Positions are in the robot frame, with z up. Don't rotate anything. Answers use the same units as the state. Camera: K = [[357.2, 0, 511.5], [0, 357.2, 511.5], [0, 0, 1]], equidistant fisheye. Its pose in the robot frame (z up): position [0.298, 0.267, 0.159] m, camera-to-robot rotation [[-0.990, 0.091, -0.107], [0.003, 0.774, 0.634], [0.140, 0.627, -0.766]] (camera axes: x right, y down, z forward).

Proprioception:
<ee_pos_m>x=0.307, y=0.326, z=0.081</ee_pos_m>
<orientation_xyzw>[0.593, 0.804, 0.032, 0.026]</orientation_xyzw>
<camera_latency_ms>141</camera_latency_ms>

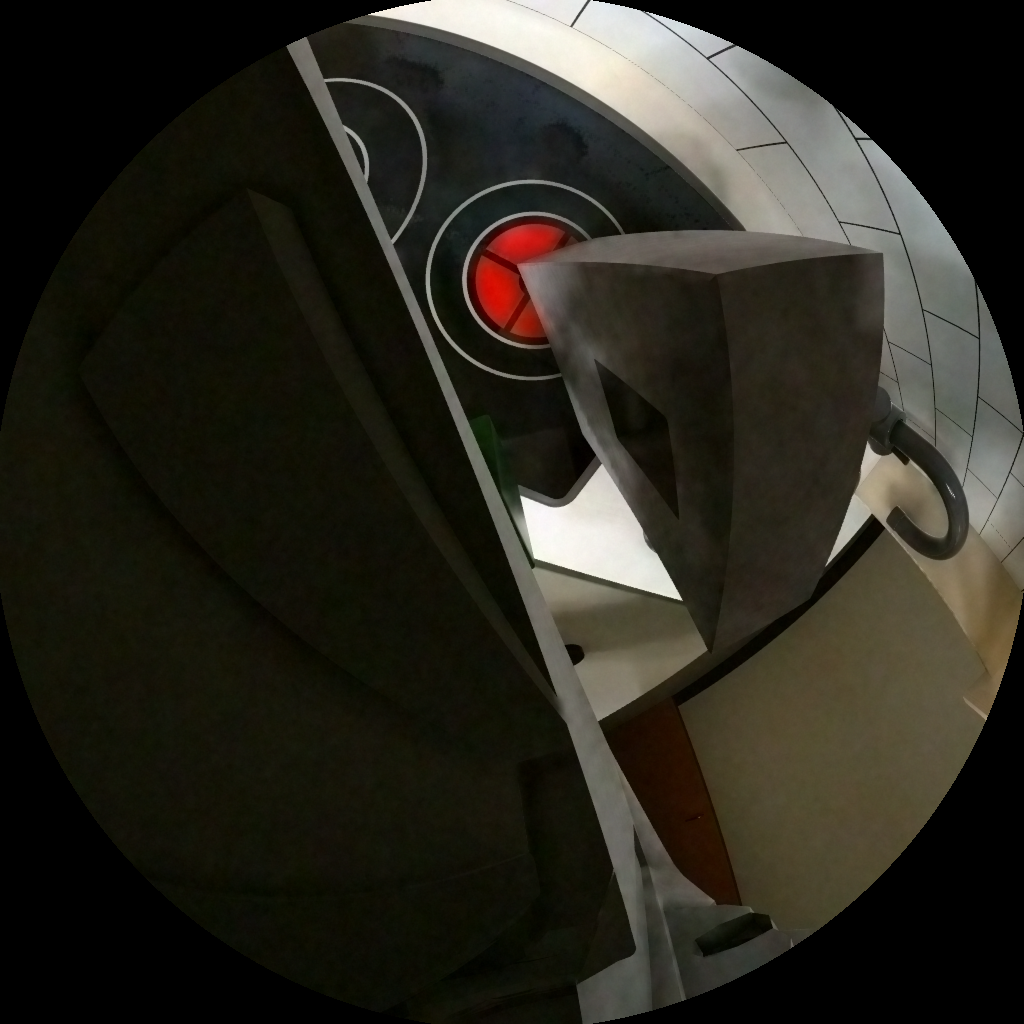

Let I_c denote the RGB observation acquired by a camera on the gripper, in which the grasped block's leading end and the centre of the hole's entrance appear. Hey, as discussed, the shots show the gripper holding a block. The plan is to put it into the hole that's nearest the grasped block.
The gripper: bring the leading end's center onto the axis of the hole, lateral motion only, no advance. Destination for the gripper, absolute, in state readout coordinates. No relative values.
x=0.309, y=0.322, z=0.087

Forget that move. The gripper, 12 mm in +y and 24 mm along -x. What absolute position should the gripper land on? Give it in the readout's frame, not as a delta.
x=0.283, y=0.338, z=0.081
